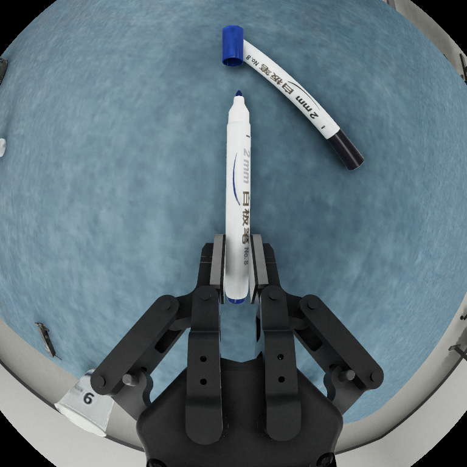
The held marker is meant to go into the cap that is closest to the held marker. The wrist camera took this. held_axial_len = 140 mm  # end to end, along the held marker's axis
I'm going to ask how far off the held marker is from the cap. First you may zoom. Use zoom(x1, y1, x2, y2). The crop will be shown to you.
zoom(170, 30, 290, 150)
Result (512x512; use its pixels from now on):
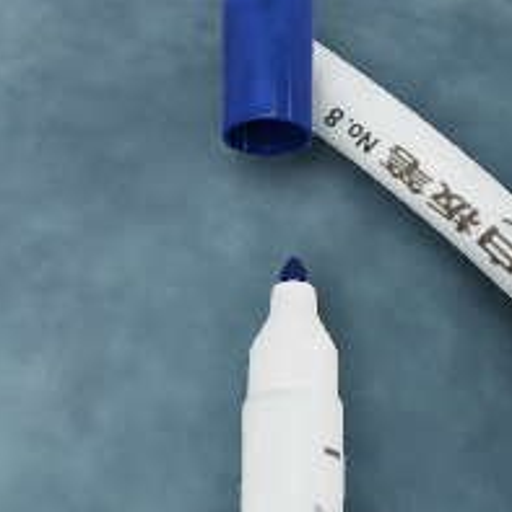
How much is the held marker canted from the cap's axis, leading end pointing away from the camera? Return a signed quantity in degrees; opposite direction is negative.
+10
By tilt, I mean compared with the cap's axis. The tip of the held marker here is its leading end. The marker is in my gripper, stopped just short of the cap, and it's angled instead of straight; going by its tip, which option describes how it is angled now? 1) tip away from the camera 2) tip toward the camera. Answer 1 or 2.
1
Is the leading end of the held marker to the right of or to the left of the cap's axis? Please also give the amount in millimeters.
Right, 4.2 mm
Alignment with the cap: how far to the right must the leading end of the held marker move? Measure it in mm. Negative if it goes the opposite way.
-4.2
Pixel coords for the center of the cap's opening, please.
(267, 137)
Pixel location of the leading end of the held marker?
(293, 259)
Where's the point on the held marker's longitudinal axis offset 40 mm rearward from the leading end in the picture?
(292, 494)
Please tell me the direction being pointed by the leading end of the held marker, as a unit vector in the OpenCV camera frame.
[0.01, -0.99, -0.16]
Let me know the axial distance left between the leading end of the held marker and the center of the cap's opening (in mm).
24.4 mm
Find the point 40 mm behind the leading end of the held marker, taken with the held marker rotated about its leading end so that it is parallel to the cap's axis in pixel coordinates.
(292, 502)
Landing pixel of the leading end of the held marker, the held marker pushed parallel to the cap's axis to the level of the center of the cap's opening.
(294, 131)
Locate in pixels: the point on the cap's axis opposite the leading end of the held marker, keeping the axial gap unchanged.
(266, 263)
